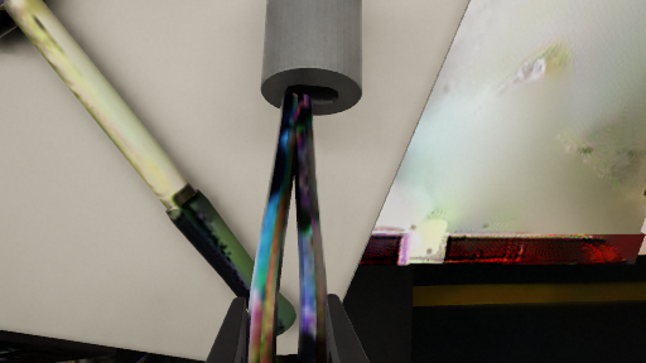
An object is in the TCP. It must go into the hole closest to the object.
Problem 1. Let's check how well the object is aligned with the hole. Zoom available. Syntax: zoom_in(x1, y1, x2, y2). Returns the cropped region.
zoom_in(160, 50, 410, 300)
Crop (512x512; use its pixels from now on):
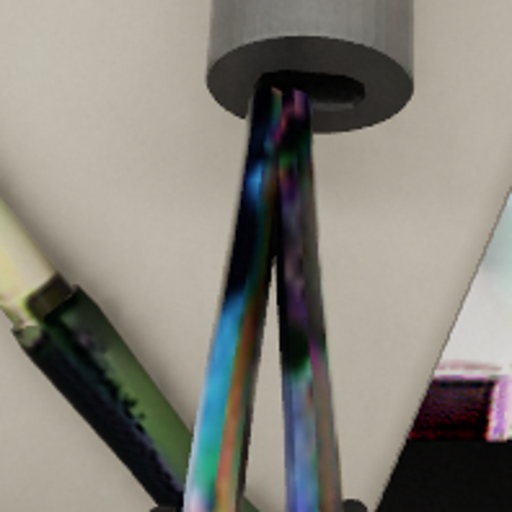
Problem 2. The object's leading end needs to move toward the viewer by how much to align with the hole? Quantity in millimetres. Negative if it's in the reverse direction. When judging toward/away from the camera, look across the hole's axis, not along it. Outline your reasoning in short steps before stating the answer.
Leading end at (280, 103), hole at (310, 91)
Gap along the axis ≈ 1.8 mm
Pushed straight in, it lands at (280, 94)
Its miss has a component of 4.1 px away from the viewer
Scale that way ≈ 2.51 px/mm
Offset = 4.1 / 2.51 = 1.6 mm
=> +1.6
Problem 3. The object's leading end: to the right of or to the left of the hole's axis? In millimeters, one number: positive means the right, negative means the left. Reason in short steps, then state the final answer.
Leading end at (280, 103), hole at (310, 91)
Gap along the axis ≈ 1.8 mm
Pushed straight in, it lands at (280, 94)
Its miss has a component of 29.1 px to the left
Scale that way ≈ 5.36 px/mm
Offset = 29.1 / 5.36 = 5.4 mm
=> -5.4
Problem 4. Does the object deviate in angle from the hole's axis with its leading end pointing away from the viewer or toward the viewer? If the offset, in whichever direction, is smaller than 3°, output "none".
Away
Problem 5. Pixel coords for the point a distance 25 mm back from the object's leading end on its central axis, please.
(275, 226)
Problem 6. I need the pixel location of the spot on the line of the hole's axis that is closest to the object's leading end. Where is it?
(309, 100)
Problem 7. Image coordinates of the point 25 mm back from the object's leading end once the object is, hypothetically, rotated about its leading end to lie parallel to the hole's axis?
(274, 231)
